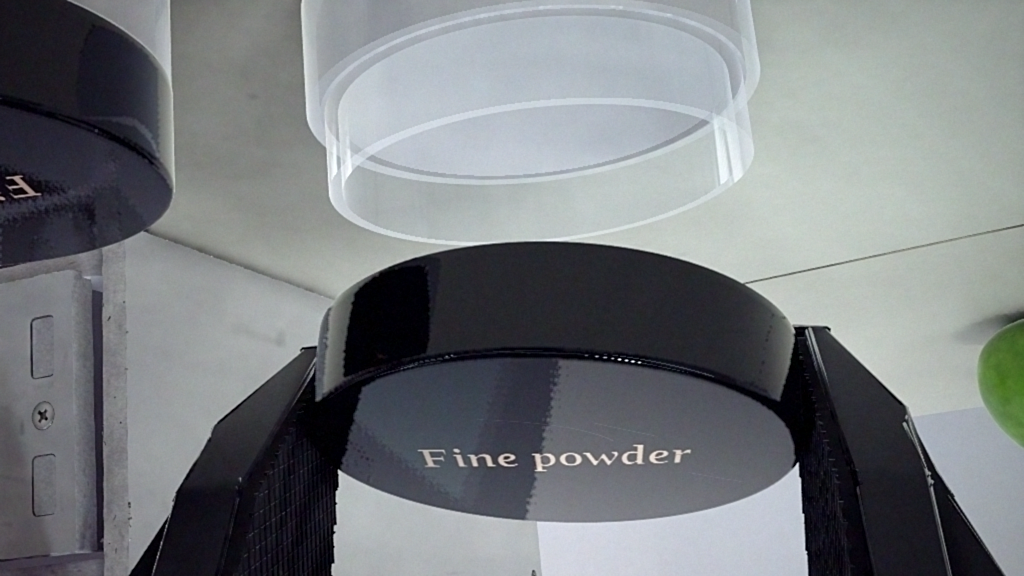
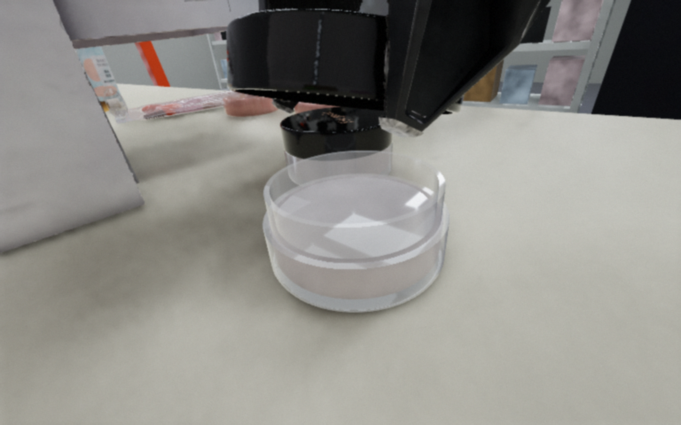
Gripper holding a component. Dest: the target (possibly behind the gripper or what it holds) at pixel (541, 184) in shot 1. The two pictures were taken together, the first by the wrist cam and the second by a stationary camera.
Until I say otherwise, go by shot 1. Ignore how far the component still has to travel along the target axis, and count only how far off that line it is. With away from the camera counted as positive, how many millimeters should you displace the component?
-1 mm
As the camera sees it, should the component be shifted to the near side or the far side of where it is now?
the near side
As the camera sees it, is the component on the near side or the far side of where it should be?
the far side
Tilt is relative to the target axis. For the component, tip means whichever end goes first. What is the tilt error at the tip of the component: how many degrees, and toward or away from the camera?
13.7° away from the camera
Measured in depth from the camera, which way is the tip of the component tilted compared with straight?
Away from the camera
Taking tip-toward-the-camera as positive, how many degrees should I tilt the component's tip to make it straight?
13.7 degrees
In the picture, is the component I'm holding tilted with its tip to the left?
No
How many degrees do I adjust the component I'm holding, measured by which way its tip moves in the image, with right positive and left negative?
-7.1°
